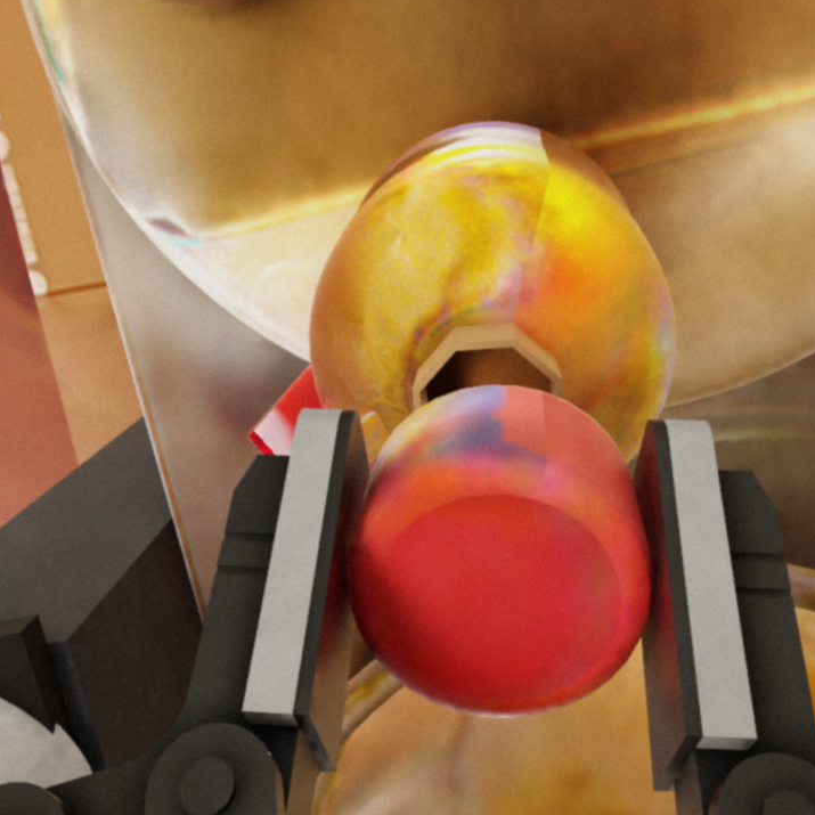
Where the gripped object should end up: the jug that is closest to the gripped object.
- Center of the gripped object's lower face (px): [499, 503]
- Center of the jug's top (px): [489, 415]
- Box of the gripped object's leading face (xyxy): [369, 381, 633, 614]
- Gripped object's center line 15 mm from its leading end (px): [498, 566]
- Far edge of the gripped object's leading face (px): [500, 614]
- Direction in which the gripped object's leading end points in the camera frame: [0.07, -0.33, 0.94]
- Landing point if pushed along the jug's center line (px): [497, 403]
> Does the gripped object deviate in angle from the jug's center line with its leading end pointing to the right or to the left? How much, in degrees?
1° right
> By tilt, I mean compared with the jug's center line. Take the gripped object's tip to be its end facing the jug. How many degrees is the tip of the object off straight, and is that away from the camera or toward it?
9°, toward the camera
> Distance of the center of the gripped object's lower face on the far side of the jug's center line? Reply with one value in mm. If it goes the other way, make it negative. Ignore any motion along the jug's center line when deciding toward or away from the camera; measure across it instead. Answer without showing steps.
-2.4
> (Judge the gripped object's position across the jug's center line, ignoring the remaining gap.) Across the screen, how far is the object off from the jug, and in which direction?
1.6 mm to the right
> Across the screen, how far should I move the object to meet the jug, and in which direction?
1.6 mm to the left
